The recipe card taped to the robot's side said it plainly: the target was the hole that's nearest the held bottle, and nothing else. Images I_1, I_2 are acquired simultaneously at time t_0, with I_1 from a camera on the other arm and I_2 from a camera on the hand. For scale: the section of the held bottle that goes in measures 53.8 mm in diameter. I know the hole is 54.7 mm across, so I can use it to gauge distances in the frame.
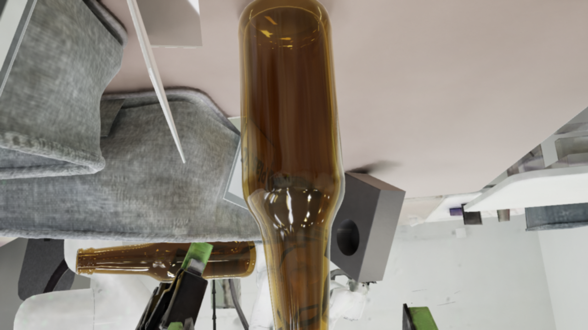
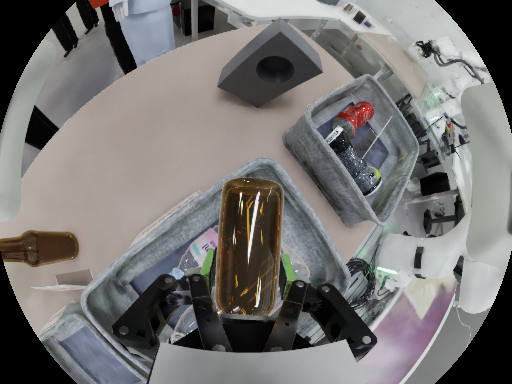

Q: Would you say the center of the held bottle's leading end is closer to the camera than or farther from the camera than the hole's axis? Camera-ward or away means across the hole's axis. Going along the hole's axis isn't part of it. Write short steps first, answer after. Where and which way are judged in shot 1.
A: Shot 1: leading end at (248, 255), hole at (347, 237)
Shot 2: leading end at (253, 183), hole at (275, 70)
Let g be the gap along the axis, d the offset away from shot 1's camera, and s the offset downward in shot 1
s ≈ 20.7 mm
In shot 1 it looks 122.1 mm out along the axis: 0.78 g + 0.63 d - 0.01 s = 122.1
In shot 2 it looks -14.2 mm across the axis (right is positive): 0.95 d + 0.32 s = -14.2
Solving: g = 174.5 mm, d = -21.9 mm
Answer: Closer

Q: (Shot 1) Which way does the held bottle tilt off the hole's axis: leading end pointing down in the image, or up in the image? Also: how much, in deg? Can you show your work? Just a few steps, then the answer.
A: Leading end at (248, 255)
50 mm back along its center line: (210, 256)
If it were straight, that would be at (210, 257)
The difference has a component of 0.3 px up in the image
At about 0.87 px/mm, that's 0.3 / 0.87 = 0.3 mm
Its rear end leans asin(0.3 / 50) = 0° that way
Answer: 0 degrees
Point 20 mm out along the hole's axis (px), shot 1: (337, 237)
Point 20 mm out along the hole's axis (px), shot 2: (274, 79)
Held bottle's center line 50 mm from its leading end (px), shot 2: (249, 242)
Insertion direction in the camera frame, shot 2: [0.08, -0.98, 0.20]
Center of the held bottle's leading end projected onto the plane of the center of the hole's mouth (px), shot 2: (264, 56)
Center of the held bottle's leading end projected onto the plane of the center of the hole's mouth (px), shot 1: (357, 251)
